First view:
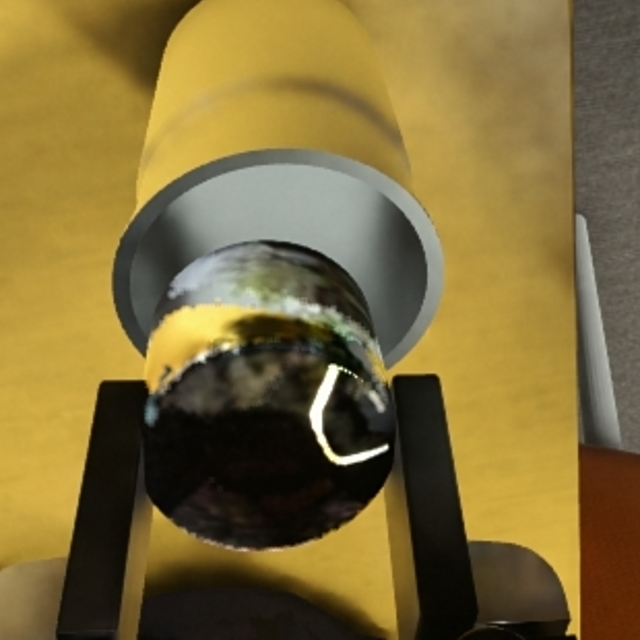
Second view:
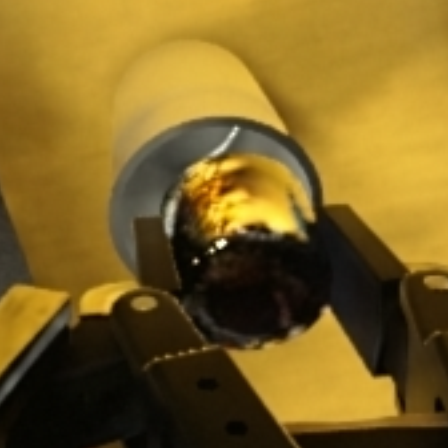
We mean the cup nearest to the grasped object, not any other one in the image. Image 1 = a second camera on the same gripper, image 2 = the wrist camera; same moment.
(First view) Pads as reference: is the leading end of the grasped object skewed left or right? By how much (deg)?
2° left

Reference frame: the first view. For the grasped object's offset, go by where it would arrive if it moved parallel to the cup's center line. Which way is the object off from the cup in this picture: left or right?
left

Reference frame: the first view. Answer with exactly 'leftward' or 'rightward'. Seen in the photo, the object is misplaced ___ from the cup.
leftward

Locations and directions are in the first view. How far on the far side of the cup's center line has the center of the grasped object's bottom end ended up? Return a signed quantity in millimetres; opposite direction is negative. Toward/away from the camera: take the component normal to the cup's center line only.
4.4

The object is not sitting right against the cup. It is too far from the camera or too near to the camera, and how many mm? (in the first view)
Too far from the camera, by 4.4 mm.

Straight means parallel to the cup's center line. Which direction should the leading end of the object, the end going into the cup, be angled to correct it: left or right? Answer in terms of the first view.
right

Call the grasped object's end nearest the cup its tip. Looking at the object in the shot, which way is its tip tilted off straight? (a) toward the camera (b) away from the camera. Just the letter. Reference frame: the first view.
b

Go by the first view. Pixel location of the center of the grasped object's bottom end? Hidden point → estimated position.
[262, 335]

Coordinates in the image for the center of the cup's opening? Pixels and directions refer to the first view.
[281, 285]

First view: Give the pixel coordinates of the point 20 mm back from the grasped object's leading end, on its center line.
[267, 411]

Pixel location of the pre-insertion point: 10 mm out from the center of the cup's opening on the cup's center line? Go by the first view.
[283, 324]

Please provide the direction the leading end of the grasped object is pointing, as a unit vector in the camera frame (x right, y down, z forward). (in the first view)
[-0.13, -0.39, 0.91]

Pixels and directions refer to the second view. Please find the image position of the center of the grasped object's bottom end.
[232, 212]

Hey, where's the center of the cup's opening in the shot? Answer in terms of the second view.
[215, 213]

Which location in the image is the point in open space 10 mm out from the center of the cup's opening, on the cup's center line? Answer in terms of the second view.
[220, 232]

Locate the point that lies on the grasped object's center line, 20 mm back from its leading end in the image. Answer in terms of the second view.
[244, 265]

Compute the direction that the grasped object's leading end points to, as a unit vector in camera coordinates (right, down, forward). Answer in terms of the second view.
[-0.01, -0.53, 0.85]

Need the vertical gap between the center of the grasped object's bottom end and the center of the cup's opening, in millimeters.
7.7

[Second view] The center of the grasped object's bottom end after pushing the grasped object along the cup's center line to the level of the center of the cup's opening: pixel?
[227, 198]

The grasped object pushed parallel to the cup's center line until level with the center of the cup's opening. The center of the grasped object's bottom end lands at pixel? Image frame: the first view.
[261, 305]
